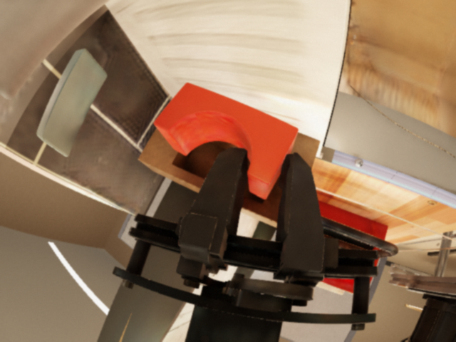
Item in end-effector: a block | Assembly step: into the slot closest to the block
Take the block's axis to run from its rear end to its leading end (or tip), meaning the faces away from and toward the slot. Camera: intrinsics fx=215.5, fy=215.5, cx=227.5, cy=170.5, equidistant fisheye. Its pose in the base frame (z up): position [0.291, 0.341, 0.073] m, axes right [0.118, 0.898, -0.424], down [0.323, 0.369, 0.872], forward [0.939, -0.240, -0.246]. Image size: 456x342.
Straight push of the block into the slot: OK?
Not yet. Turn the block 6° counterclockwise, as seen from its rear end. Shift the block 4.4 mm left. Then guide it straight in.

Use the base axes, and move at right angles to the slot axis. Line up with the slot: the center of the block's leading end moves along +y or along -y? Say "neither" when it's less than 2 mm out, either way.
-y

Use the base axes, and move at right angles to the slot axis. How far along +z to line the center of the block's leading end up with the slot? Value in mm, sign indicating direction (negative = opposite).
3.1

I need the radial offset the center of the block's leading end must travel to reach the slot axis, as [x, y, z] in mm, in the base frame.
[0.0, -3.1, 3.1]

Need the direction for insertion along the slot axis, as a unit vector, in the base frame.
[1.00, 0.00, 0.00]

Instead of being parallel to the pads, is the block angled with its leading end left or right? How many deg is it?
left, 1°

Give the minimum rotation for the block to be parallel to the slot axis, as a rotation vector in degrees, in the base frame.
[0, 0, 0]
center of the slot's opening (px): (224, 161)
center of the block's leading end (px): (229, 152)
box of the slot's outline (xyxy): [171, 126, 281, 204]
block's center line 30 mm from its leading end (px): (221, 123)
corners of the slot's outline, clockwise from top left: (192, 126), (281, 159), (262, 204), (171, 164)
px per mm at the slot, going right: 1.7
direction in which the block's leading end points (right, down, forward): [0.12, 0.33, 0.94]
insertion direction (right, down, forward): [0.12, 0.32, 0.94]
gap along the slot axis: 10.8 mm
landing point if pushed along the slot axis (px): (231, 159)
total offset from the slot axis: 4.4 mm
